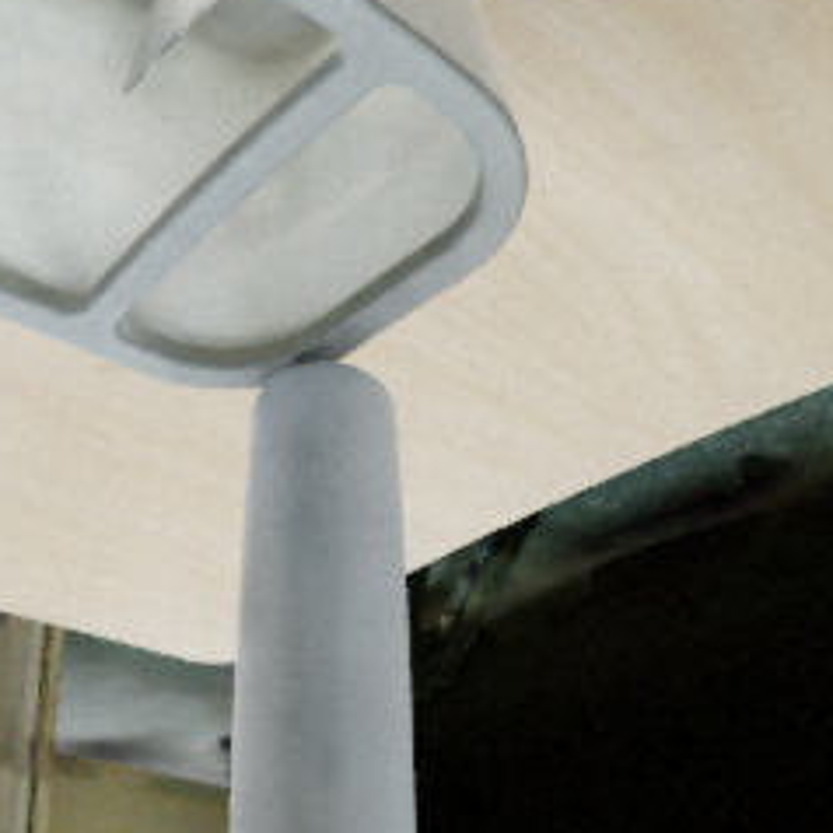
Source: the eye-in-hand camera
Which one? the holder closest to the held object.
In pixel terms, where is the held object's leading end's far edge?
x=322, y=455
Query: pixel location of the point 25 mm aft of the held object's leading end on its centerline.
x=323, y=519
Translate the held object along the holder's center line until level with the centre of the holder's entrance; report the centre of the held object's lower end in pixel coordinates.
x=324, y=387
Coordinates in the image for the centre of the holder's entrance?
x=304, y=260
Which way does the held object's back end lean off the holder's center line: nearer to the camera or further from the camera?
Nearer
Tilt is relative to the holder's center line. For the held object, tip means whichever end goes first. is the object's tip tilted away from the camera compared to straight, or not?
yes
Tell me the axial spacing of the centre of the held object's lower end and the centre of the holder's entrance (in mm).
5.0
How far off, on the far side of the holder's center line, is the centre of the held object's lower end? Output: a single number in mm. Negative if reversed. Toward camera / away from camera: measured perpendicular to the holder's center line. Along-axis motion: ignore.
+31.1
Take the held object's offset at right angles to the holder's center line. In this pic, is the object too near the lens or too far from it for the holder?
Too far
